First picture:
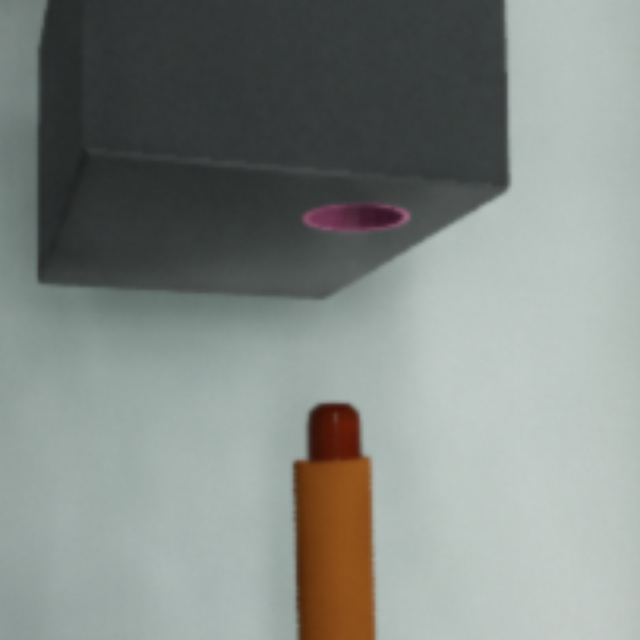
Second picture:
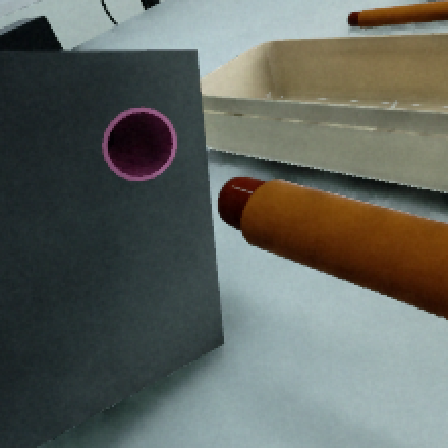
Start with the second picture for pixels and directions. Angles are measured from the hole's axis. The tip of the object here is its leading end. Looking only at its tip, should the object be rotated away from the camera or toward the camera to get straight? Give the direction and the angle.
Away from the camera, 2°

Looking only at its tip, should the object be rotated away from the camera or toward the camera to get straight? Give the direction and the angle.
Away from the camera, 2°

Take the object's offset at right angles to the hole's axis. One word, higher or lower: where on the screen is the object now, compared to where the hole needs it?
lower

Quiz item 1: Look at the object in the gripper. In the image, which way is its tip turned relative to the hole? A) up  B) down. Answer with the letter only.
A

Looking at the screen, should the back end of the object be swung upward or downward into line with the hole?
upward

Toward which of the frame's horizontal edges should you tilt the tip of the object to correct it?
Toward the bottom edge
